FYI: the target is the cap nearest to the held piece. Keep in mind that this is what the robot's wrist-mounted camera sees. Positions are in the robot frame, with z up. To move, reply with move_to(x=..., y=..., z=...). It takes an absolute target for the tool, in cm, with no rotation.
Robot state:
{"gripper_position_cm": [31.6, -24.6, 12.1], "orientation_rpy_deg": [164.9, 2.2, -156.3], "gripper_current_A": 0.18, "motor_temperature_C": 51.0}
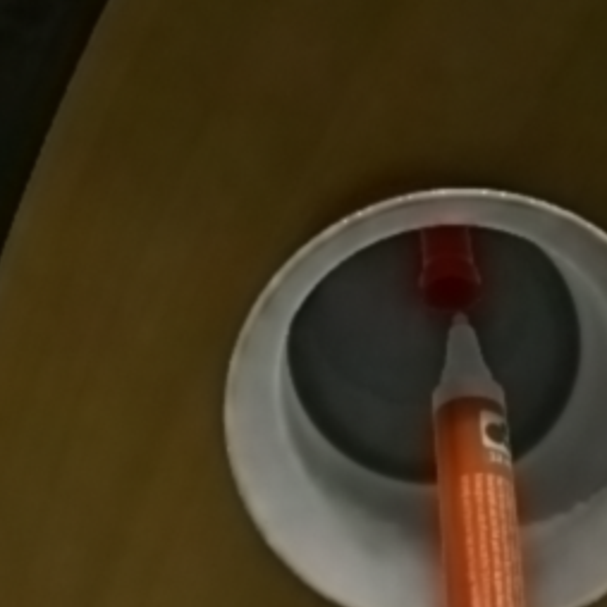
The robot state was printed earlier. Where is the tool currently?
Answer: [31.6, -24.6, 12.1]
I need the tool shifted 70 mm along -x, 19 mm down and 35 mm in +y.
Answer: move_to(x=24.6, y=-21.1, z=10.2)
